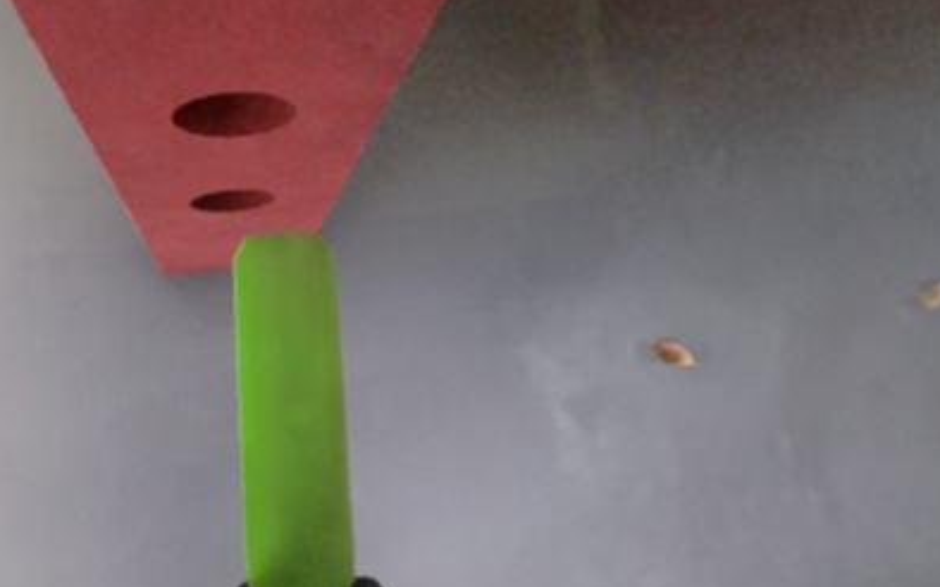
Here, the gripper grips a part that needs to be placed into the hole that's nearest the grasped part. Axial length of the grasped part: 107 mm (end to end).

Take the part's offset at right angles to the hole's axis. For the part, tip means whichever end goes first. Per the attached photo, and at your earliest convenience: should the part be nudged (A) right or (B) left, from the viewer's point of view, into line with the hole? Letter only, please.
B

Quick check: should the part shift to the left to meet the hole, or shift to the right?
It should shift to the left.

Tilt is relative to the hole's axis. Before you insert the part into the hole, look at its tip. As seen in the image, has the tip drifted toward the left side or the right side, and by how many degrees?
The right side, 4.6 degrees

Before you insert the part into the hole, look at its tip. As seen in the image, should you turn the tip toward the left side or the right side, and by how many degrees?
The left side, 4.6 degrees

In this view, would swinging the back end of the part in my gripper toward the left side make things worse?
Yes

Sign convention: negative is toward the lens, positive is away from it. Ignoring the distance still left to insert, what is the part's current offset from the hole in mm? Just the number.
-5.4

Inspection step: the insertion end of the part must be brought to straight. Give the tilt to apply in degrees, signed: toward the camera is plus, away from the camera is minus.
-5.0°

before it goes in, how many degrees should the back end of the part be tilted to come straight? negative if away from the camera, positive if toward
+5.0°
